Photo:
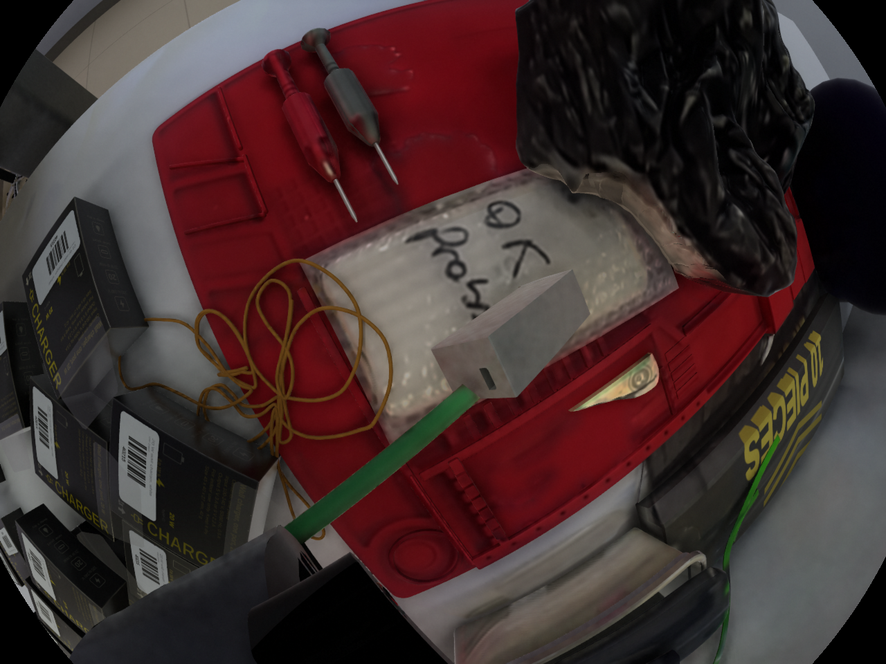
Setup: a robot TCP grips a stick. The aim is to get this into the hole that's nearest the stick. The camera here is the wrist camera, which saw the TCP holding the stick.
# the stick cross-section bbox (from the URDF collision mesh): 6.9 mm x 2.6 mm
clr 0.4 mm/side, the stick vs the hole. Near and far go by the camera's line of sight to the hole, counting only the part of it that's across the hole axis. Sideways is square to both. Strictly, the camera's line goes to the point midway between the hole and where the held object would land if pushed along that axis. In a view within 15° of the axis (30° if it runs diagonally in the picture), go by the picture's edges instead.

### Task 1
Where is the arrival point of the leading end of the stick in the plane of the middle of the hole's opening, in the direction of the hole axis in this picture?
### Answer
(478, 386)
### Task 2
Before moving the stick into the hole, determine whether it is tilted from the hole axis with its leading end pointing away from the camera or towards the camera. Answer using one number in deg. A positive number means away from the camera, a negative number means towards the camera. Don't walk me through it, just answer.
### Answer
1.4
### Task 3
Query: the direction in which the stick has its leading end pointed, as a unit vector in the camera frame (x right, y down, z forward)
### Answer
[0.65, -0.42, 0.63]
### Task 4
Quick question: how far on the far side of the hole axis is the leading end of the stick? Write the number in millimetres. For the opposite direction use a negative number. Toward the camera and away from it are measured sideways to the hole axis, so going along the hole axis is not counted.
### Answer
6
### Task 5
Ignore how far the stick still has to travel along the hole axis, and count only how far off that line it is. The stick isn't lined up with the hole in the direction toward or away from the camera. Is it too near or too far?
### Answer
Too far
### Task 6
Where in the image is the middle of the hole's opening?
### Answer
(488, 379)
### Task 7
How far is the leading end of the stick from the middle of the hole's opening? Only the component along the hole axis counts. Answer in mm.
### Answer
3 mm
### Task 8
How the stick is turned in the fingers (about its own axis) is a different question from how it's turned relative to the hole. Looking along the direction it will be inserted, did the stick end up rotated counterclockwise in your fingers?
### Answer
Yes
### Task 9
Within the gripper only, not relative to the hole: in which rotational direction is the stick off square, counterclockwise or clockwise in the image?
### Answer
Counterclockwise
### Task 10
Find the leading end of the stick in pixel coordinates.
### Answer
(473, 391)
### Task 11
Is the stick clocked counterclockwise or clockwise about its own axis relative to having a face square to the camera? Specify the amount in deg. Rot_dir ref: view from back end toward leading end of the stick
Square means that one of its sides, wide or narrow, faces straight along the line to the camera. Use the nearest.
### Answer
Clockwise, 0.8 degrees
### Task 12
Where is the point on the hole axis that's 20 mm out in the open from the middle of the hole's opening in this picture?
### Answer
(443, 418)
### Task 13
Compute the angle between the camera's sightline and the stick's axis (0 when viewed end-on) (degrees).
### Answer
53.2 degrees
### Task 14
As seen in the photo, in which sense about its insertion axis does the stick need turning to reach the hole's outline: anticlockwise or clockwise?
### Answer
clockwise
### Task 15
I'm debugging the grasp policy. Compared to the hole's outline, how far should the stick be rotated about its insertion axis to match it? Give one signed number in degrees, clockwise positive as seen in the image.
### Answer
24.0°
